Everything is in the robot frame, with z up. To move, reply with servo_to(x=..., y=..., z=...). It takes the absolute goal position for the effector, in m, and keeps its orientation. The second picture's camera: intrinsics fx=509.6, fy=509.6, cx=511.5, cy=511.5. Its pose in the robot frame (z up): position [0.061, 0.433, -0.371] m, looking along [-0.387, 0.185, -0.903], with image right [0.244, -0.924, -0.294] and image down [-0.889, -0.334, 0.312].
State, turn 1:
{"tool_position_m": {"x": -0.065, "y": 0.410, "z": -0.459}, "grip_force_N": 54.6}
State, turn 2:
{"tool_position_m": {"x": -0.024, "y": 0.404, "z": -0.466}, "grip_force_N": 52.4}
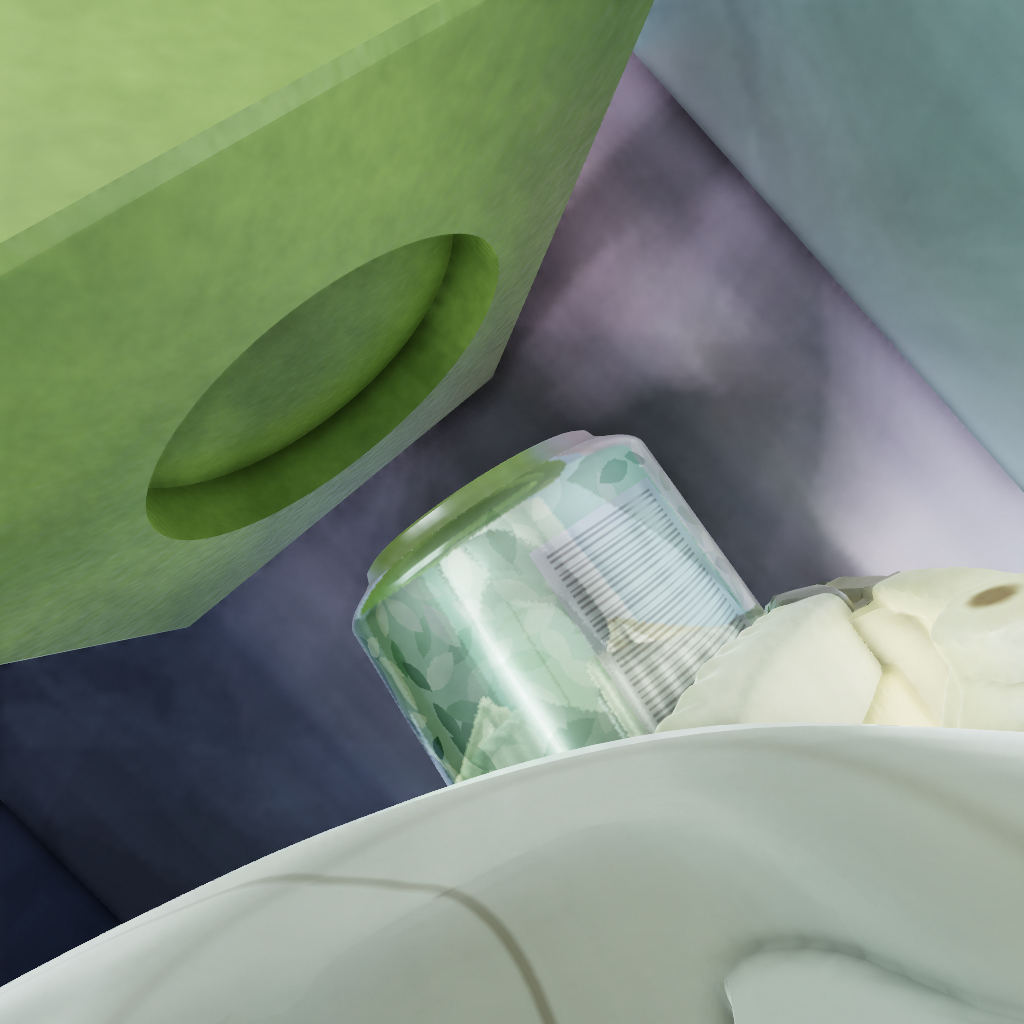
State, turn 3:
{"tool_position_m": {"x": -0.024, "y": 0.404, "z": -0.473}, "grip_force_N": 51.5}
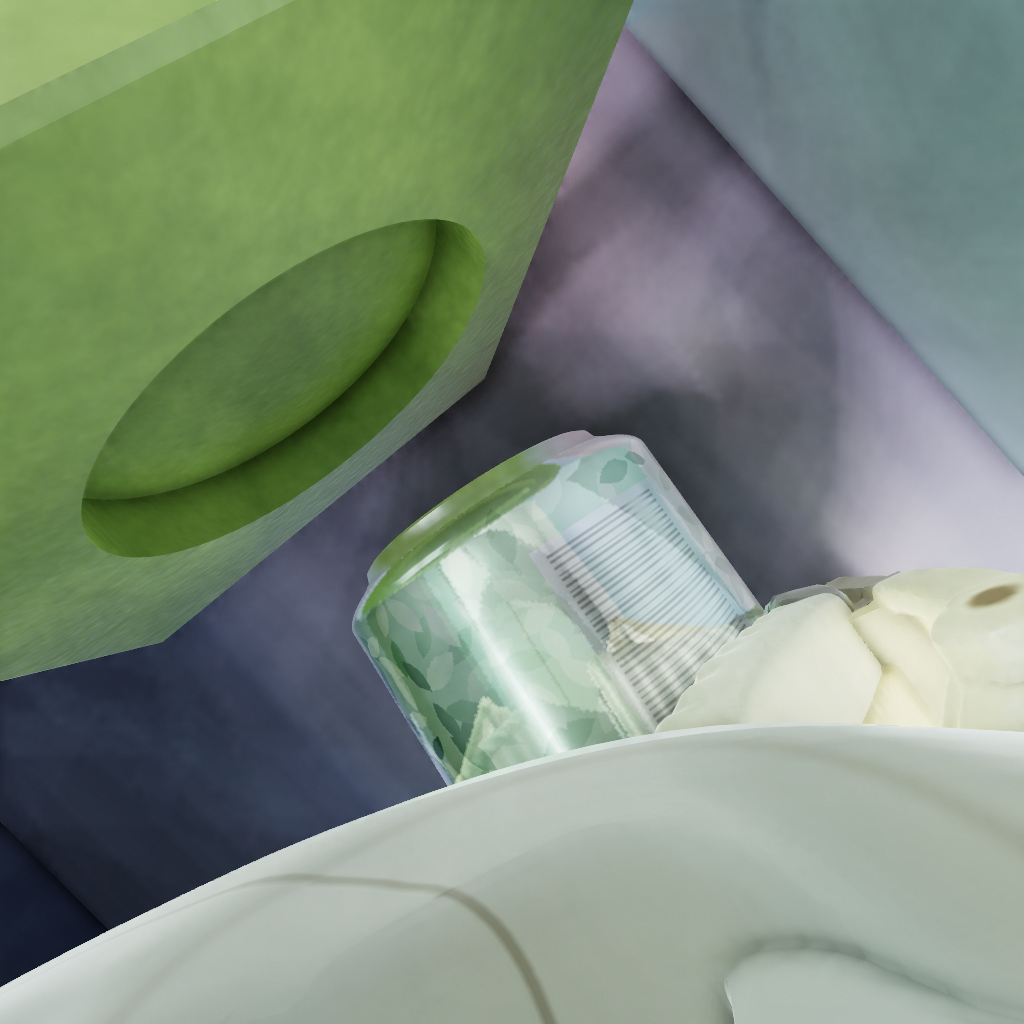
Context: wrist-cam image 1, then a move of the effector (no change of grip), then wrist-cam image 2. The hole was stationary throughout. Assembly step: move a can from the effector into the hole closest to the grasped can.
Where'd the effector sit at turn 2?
{"x": -0.024, "y": 0.404, "z": -0.466}
